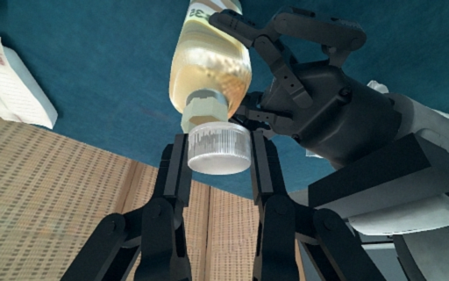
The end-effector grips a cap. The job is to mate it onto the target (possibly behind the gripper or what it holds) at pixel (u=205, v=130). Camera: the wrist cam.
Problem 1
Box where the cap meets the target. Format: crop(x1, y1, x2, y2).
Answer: crop(140, 60, 300, 220)
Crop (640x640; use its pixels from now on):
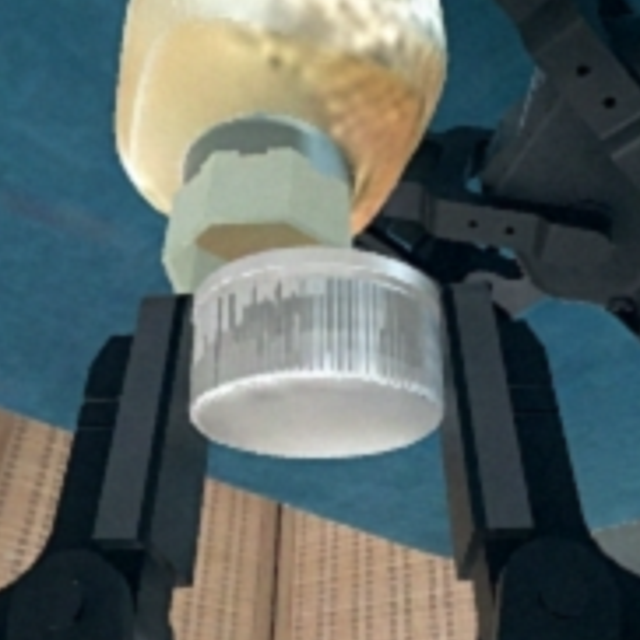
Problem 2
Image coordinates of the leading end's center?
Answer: [317, 311]
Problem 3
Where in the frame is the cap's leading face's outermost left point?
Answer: [193, 307]
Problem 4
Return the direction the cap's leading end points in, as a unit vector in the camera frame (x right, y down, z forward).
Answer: [-0.01, -0.89, 0.45]
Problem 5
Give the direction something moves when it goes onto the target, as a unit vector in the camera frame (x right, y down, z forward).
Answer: [0.00, -0.82, 0.58]
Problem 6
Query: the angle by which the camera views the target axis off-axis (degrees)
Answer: 52
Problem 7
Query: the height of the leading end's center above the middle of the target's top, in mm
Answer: 8.1
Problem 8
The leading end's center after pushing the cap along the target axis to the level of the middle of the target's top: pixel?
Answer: [318, 270]
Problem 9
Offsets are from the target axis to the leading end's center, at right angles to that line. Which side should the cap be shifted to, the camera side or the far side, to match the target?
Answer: The far side, 3.4 mm.
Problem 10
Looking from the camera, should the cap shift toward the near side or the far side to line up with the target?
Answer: Far side
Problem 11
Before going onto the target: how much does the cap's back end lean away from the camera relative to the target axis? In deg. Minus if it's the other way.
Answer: 9
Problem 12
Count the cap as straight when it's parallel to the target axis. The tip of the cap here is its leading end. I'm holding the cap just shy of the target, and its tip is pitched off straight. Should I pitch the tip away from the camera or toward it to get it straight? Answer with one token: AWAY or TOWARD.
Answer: AWAY
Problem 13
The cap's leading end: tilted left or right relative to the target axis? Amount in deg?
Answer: 2° left
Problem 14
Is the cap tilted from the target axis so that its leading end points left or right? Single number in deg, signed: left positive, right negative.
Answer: 2
